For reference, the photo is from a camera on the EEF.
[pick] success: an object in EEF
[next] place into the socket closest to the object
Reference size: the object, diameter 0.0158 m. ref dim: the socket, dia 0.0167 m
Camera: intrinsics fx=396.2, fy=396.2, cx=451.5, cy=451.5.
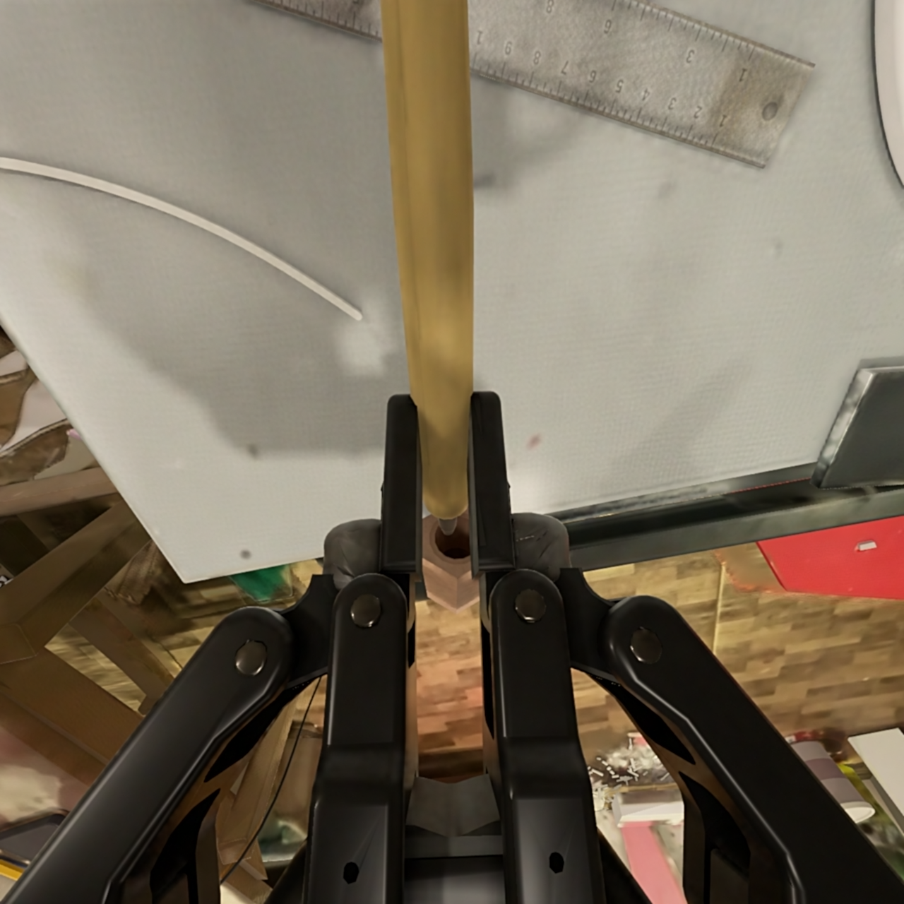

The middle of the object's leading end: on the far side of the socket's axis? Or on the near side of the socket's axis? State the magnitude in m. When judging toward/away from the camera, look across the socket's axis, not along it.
0.0024 m to the near side

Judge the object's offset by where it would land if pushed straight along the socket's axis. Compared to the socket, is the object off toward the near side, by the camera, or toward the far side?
Toward the near side, 2.4 mm.

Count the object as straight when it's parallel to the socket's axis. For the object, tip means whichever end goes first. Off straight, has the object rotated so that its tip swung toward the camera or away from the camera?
Toward the camera

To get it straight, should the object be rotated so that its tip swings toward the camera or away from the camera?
Away from the camera

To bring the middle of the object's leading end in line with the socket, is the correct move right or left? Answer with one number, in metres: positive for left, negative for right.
-0.0032
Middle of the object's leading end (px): [448, 530]
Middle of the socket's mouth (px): [457, 537]
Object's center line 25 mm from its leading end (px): [446, 490]
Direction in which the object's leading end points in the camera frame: [0.01, 0.63, 0.78]
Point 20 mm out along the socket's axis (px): [457, 513]
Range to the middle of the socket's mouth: 15.0 cm
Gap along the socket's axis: 0.0114 m
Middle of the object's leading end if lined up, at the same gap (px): [457, 524]
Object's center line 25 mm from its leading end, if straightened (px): [447, 495]
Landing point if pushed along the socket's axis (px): [448, 543]
